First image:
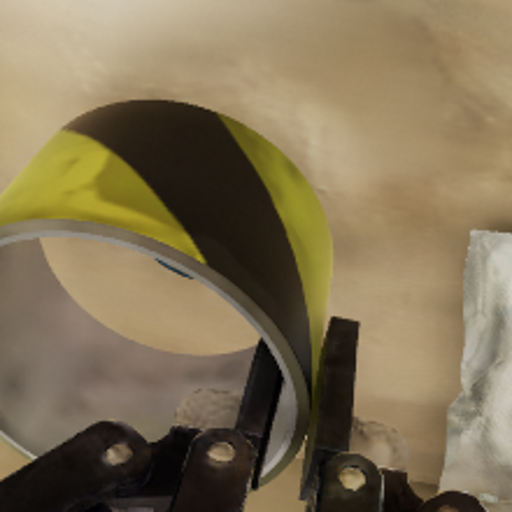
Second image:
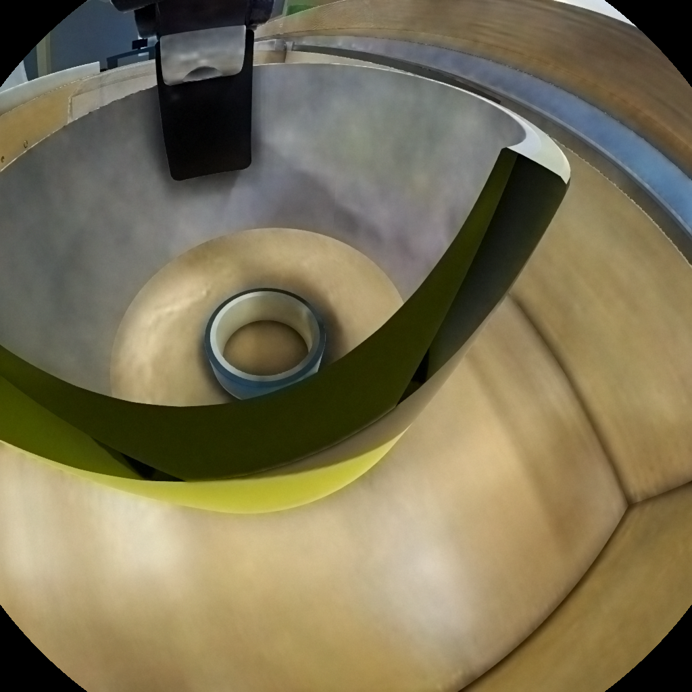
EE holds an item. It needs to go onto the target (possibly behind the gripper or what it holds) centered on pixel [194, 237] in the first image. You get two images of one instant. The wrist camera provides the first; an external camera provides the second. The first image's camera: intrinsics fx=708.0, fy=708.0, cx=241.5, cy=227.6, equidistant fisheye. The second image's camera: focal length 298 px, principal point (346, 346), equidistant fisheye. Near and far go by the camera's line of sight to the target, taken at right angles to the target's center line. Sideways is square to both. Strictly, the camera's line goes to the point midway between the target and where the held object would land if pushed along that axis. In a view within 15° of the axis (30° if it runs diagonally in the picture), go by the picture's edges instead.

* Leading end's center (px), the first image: (170, 247)
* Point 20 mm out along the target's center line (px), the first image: (173, 286)
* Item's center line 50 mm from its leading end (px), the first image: (110, 381)
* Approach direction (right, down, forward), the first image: [0.23, -0.64, 0.74]
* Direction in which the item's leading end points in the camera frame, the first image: [0.18, -0.55, 0.81]
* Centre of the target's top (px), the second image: (264, 331)
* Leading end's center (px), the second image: (249, 321)
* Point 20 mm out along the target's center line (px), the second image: (263, 279)
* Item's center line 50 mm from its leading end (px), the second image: (202, 99)
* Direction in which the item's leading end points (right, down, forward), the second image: [-0.08, 0.55, 0.83]
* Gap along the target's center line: 10.6 mm
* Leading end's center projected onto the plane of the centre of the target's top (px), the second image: (252, 345)
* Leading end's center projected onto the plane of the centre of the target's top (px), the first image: (182, 222)
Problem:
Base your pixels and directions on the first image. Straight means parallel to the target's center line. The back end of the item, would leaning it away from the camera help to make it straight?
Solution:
Yes
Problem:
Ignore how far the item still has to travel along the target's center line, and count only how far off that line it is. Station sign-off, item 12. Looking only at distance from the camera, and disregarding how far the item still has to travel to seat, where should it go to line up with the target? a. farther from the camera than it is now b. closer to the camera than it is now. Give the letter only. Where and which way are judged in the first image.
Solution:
a
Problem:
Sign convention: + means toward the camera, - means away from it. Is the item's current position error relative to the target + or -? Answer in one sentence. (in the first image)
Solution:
The error is +.
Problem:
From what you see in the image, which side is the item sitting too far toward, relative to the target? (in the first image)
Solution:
The left
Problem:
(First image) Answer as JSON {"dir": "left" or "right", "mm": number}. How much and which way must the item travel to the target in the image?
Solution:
{"dir": "right", "mm": 4.8}
